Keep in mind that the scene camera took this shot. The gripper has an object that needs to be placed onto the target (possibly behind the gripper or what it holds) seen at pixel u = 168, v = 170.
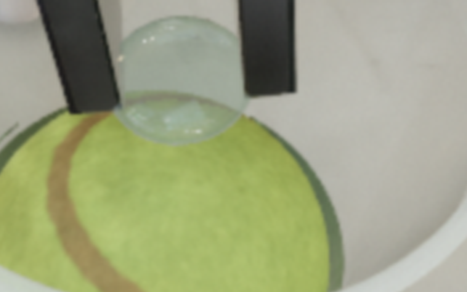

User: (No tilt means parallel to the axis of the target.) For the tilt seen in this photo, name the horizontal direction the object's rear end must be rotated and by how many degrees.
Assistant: Right, 10°
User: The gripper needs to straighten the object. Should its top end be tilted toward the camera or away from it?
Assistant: away
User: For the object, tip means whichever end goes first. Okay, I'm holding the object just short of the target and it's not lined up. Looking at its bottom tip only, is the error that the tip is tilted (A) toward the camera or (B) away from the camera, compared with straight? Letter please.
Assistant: B
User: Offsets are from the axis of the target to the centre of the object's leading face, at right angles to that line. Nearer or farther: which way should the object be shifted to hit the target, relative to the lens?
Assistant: Farther
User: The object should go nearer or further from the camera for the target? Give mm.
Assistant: Further, 3 mm.
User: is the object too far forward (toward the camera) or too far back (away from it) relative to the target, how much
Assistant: too far forward, 3 mm
